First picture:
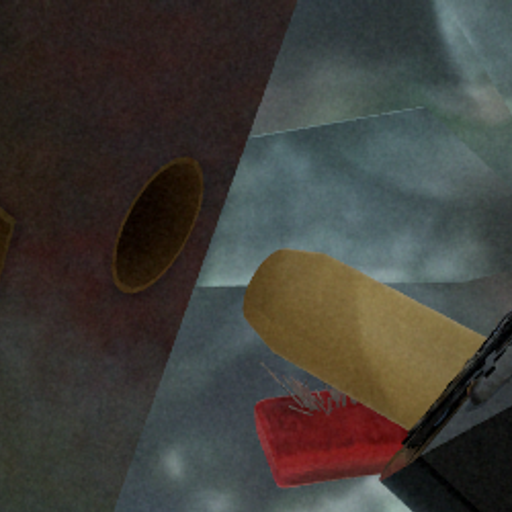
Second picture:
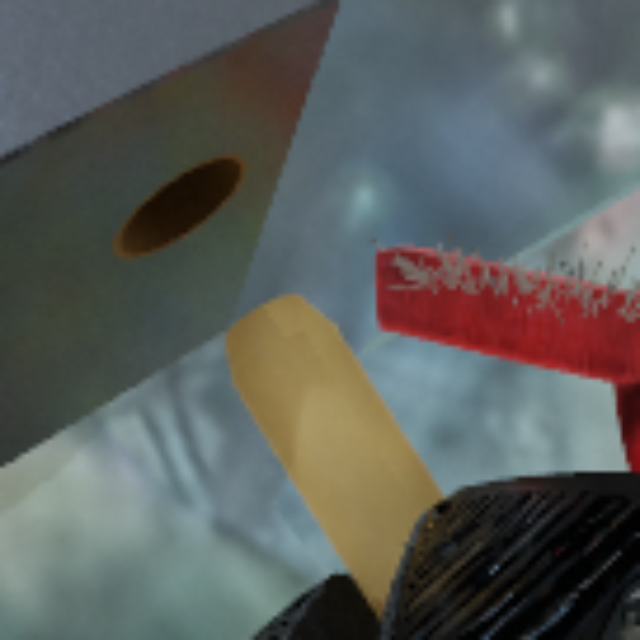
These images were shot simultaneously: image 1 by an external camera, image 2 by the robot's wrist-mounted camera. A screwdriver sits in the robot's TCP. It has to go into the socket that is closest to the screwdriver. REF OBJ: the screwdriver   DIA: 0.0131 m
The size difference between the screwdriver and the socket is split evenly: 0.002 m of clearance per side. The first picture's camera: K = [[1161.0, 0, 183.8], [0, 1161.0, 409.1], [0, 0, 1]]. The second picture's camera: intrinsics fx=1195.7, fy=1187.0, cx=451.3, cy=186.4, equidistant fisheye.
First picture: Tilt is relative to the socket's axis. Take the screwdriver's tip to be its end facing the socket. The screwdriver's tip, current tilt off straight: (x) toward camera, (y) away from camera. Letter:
y
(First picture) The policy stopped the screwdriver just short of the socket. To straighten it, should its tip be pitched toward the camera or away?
Its tip should be pitched toward the camera.
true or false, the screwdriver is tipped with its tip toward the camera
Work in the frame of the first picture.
false
